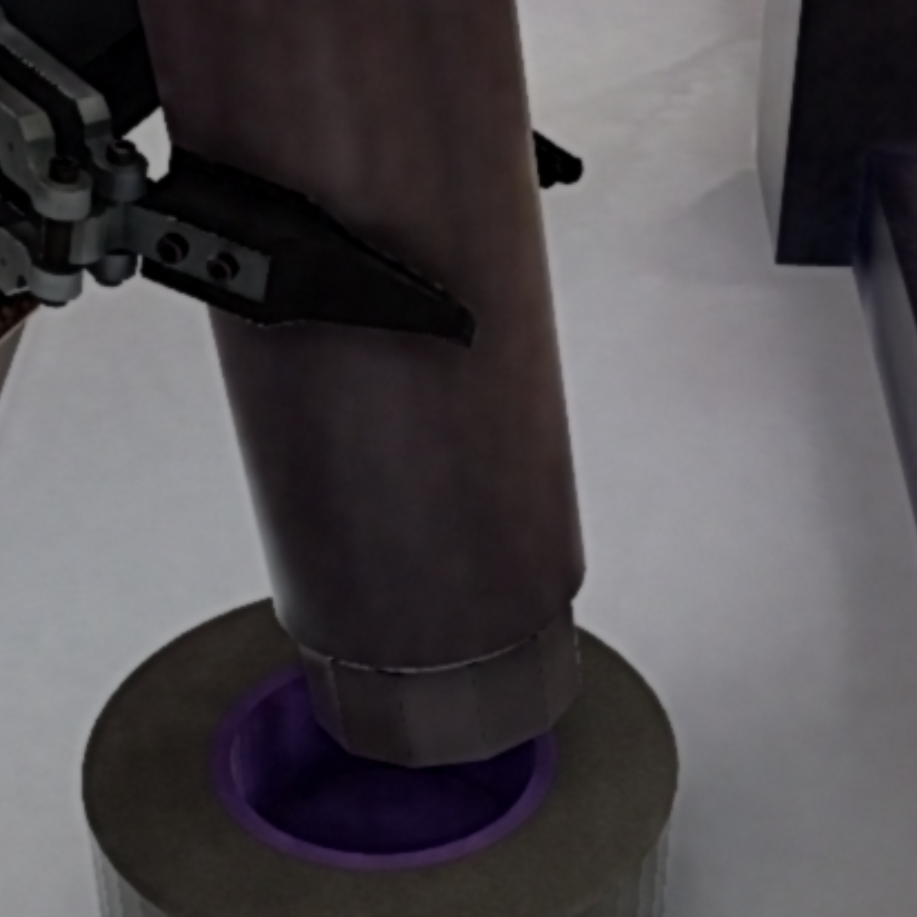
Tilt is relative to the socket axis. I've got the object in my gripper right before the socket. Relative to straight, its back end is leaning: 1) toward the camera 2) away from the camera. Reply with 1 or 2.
2
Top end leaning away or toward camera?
away
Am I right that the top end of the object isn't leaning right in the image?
Yes
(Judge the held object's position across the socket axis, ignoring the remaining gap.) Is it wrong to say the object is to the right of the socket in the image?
No
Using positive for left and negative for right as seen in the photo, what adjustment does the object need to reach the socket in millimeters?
+15 mm
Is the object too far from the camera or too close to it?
Too close to the camera, by 3 mm.
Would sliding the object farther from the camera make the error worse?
No
